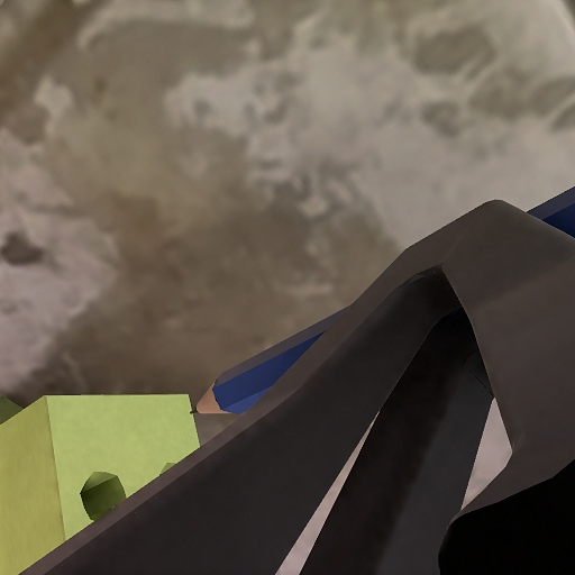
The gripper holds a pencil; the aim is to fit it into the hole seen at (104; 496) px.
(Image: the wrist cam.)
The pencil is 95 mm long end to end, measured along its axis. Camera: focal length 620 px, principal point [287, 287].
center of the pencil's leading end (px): [190, 413]
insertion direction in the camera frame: [-0.72, 0.44, 0.53]
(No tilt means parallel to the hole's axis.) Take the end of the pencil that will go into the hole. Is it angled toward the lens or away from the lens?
Away from the lens
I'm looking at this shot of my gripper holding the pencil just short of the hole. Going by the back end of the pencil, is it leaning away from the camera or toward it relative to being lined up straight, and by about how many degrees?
Toward the camera, 5°
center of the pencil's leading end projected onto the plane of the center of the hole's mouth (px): [89, 465]
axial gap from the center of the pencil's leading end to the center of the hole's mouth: 32.6 mm
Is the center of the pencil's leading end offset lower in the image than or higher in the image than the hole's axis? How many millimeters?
higher, 7.1 mm
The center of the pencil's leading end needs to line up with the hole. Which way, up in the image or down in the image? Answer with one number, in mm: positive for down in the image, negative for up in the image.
+7.1
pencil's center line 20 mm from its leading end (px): [265, 376]
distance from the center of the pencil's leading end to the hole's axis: 7.1 mm
